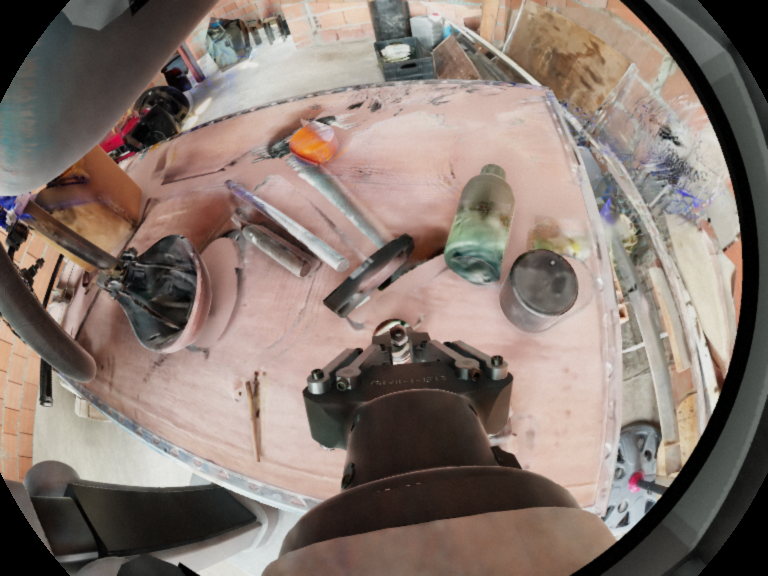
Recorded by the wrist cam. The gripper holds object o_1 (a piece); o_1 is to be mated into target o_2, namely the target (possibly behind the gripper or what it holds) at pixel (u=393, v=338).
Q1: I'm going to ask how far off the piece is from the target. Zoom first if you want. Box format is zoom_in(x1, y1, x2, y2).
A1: zoom_in(350, 290, 450, 390)
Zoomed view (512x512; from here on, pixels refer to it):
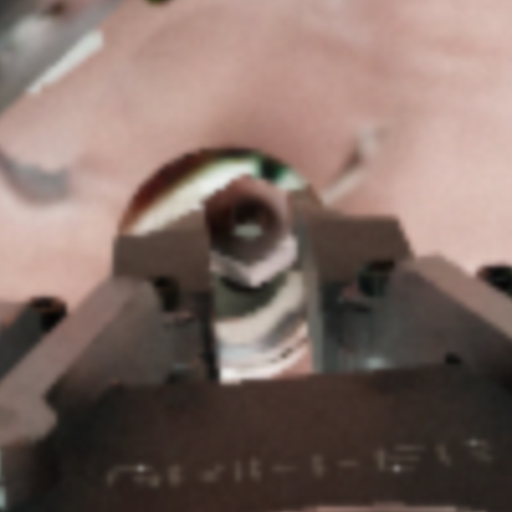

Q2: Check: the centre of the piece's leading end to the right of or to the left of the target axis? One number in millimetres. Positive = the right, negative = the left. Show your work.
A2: Bottom at (248, 242), target at (222, 249)
Gap along the axis ≈ 17.8 mm
Pushed straight in, it lands at (258, 267)
Its miss has a component of 35.9 px to the right
Scale that way ≈ 5.88 px/mm
Offset = 35.9 / 5.88 = 6.1 mm
Final answer: 6.1

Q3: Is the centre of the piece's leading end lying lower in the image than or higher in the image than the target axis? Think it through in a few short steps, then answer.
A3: Bottom at (248, 242), target at (222, 249)
Gap along the axis ≈ 17.8 mm
Pushed straight in, it lands at (258, 267)
Its miss has a component of 19.1 px toward the bottom of the picture
Scale that way ≈ 5.72 px/mm
Offset = 19.1 / 5.72 = 3.3 mm
Final answer: lower

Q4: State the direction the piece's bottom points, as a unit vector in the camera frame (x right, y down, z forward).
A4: [0.04, 0.53, 0.85]

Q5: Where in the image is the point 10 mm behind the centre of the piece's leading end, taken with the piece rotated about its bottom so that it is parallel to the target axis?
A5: (241, 227)
